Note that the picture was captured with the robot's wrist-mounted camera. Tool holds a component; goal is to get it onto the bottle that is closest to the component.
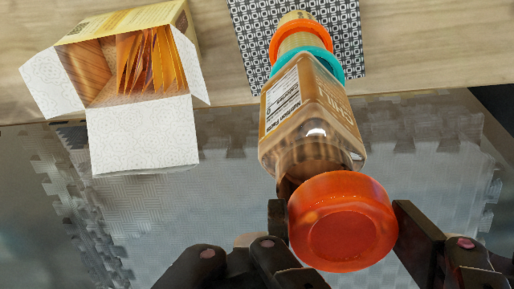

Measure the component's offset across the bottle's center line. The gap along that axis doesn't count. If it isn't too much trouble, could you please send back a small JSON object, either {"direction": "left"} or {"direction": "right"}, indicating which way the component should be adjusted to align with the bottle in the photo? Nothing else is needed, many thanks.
{"direction": "left"}

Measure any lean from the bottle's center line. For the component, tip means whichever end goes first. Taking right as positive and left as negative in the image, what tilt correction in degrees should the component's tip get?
1.5°

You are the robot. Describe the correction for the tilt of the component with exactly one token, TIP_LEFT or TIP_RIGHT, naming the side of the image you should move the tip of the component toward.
TIP_RIGHT

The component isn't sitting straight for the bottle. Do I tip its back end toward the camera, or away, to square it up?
Away

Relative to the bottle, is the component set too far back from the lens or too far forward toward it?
Too far back from the lens, 3 mm.

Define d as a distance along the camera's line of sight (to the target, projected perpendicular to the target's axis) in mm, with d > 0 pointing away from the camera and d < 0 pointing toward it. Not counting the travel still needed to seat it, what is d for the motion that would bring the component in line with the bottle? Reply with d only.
-3
